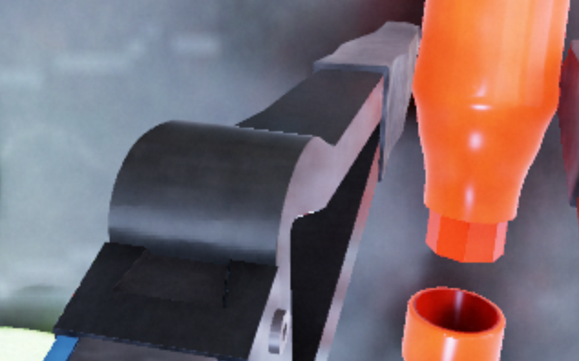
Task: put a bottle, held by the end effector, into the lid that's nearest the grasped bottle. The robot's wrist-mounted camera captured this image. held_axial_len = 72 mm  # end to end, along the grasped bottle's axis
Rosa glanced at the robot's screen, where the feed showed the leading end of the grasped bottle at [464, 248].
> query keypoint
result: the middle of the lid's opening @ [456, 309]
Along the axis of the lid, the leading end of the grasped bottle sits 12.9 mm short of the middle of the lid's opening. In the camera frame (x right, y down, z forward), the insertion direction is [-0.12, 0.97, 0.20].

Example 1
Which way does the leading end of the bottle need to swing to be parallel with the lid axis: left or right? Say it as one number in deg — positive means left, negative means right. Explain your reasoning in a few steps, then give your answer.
Leading end at [464, 248]
50 mm back along its center line: [495, 8]
If it were straight, that would be at [501, 10]
The difference has a component of 5.6 px left
At about 5.19 px/mm, that's 5.6 / 5.19 = 1.1 mm
Its back end leans asin(1.1 / 50) = 1° that way, so its leading end points right
So: 1
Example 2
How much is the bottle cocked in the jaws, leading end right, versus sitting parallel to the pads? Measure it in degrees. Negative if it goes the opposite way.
-1
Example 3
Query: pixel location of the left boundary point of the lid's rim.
[415, 301]
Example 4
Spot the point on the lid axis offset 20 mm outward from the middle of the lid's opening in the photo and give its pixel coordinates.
[470, 220]
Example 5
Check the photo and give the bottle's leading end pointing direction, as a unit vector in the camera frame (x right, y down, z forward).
[-0.10, 0.98, 0.17]
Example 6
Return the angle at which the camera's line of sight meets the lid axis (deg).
63 degrees
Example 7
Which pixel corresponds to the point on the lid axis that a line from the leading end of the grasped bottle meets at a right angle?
[465, 252]
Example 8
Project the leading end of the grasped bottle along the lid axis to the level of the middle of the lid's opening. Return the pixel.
[455, 304]
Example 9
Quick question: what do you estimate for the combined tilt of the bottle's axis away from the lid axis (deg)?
2 degrees
